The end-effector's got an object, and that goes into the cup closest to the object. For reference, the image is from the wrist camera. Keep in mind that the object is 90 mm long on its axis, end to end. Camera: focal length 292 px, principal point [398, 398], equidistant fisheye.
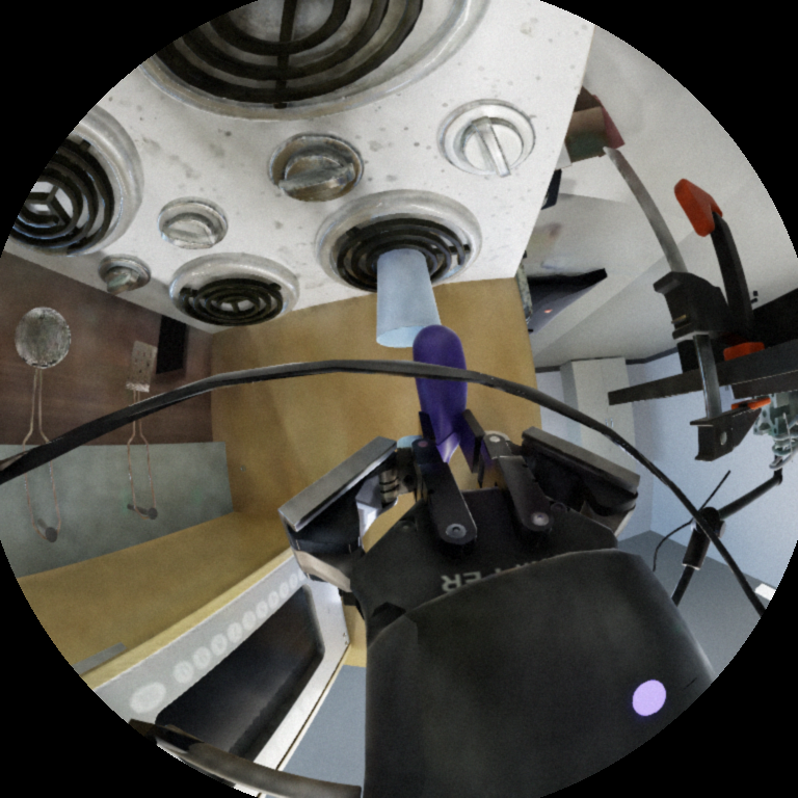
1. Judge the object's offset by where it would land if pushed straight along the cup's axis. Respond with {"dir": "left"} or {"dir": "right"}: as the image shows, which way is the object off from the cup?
{"dir": "right"}
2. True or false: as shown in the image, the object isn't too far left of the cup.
True
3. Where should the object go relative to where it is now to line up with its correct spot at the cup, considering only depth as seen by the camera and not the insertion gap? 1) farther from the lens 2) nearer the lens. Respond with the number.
1
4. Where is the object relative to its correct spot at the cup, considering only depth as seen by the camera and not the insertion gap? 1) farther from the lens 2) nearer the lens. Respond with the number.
2
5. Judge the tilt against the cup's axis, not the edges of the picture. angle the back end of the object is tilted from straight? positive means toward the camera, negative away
-4.6°
